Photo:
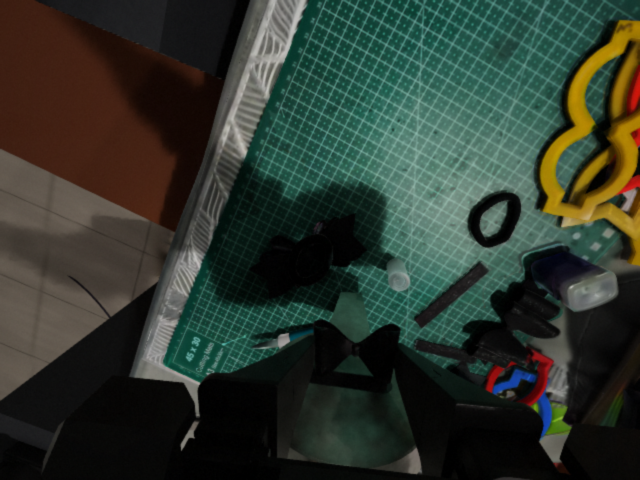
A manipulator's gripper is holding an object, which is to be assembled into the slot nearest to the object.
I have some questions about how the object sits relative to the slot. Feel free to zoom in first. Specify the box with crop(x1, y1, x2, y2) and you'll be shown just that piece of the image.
crop(270, 300, 430, 460)
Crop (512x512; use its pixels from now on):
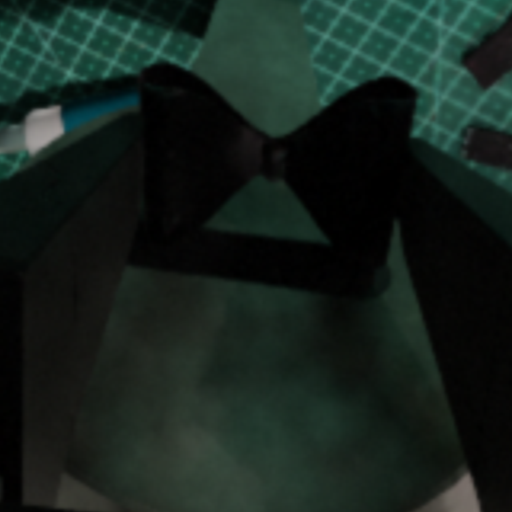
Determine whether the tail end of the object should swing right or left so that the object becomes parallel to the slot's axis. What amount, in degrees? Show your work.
Leading end at (263, 243)
30 mm back along its center line: (276, 99)
If it were straight, that would be at (275, 106)
The difference has a component of 0.4 px right
At about 5.78 px/mm, that's 0.4 / 5.78 = 0.1 mm
Its tail end leans asin(0.1 / 30) = 0° that way
Answer: 0 deg
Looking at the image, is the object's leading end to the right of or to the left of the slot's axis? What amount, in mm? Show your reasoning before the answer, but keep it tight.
Leading end at (263, 243), slot at (241, 257)
Gap along the axis ≈ 3.1 mm
Pushed straight in, it lands at (262, 257)
Its miss has a component of 21.8 px right
Scale that way ≈ 5.46 px/mm
Offset = 21.8 / 5.46 = 4.0 mm
Answer: Right, 4.0 mm
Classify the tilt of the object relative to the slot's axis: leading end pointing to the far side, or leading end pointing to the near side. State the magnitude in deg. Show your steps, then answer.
If it were straight, the object would be seen about 47° from end-on
It's seen about 51° from end-on
Its tail end leans 51 - 47 = 4° to the far side, so its leading end points to the near side
Answer: Near side, 4 deg
